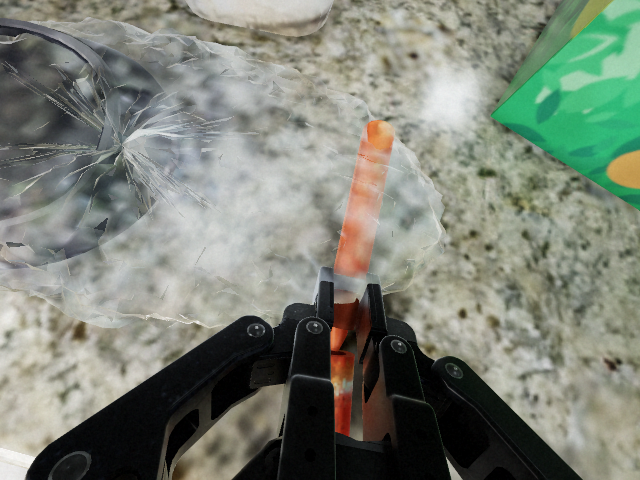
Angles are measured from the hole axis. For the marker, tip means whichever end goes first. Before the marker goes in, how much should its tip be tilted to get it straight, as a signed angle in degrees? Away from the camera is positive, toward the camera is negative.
-4.2°

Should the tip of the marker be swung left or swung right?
It should be swung right.
